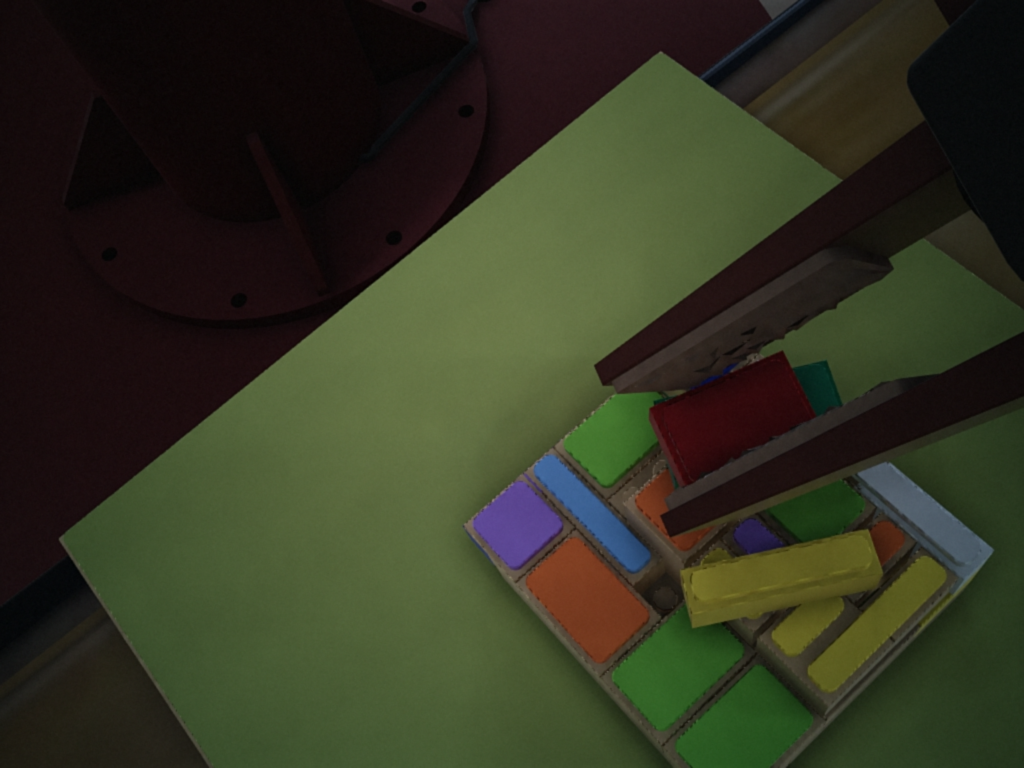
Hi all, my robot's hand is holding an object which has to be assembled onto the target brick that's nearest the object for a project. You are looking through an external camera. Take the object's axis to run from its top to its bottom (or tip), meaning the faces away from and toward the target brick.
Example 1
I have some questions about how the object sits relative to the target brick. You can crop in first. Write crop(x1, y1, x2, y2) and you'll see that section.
crop(574, 240, 1024, 690)
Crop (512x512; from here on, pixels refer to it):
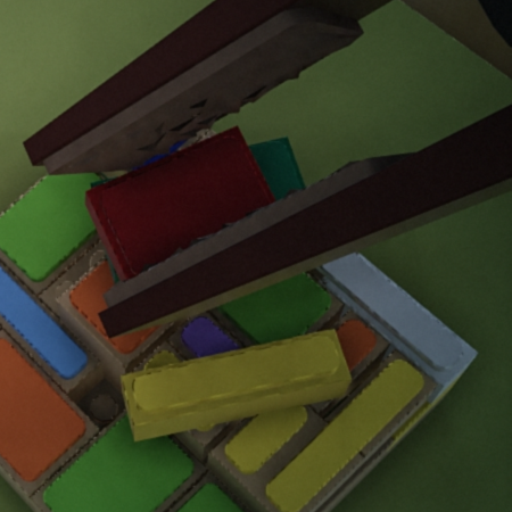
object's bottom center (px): [179, 219]
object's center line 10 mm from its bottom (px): [185, 206]
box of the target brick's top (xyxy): [97, 137, 312, 260]
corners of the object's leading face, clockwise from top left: [84, 204], [229, 141], [276, 235], [128, 299]
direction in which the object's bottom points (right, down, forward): [0.11, 0.23, 0.97]
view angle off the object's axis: 12°
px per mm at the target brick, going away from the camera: 5.9
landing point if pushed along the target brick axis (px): [179, 231]
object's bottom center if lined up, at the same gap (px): [203, 186]
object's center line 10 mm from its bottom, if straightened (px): [180, 192]
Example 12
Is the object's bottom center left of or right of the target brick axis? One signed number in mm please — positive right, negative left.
-3
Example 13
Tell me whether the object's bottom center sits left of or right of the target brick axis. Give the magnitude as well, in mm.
left, 3 mm
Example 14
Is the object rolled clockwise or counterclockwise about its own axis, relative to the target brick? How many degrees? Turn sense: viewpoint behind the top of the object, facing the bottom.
counterclockwise, 11°
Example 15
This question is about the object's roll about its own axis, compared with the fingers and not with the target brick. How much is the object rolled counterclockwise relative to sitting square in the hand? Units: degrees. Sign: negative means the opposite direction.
1
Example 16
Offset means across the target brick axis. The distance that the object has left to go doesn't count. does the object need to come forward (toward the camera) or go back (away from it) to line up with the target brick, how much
back, 6 mm
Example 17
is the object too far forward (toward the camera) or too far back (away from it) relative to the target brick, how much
too far forward, 6 mm
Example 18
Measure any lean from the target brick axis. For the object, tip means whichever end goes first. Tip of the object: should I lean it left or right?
Right.
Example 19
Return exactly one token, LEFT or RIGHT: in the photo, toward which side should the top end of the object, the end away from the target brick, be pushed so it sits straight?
LEFT
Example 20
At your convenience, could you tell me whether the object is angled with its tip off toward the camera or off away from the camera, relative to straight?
Away
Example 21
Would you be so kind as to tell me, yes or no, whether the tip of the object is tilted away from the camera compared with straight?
Yes
